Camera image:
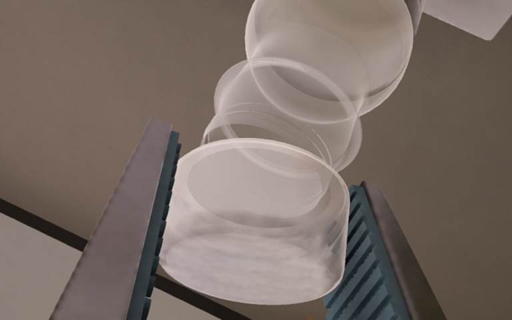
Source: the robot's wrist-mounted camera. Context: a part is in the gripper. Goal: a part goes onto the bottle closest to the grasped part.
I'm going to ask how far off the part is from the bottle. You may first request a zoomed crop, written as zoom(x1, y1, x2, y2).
zoom(120, 70, 370, 320)
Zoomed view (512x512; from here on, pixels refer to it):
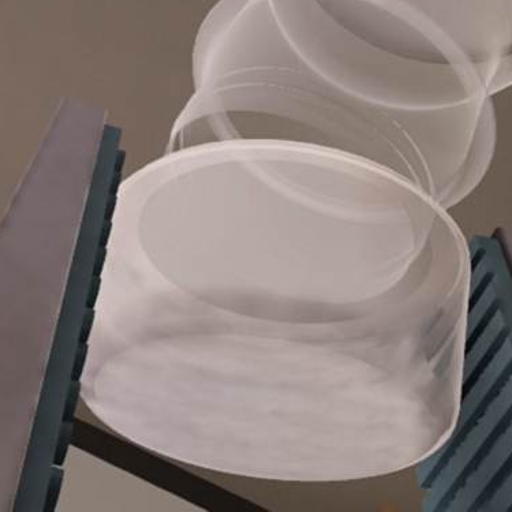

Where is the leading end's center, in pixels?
(283, 251)

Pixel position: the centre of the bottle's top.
(292, 196)

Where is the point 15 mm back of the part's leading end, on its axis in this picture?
(267, 370)

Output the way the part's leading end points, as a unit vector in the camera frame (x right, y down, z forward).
[0.11, -0.80, 0.60]

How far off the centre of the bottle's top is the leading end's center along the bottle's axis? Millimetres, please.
8 mm

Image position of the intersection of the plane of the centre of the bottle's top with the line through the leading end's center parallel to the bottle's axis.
(307, 202)

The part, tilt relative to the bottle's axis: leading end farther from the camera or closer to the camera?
closer

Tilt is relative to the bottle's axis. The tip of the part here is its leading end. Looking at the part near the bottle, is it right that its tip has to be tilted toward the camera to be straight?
No

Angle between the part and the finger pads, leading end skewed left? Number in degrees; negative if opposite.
-1

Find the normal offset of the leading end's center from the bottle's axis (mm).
2
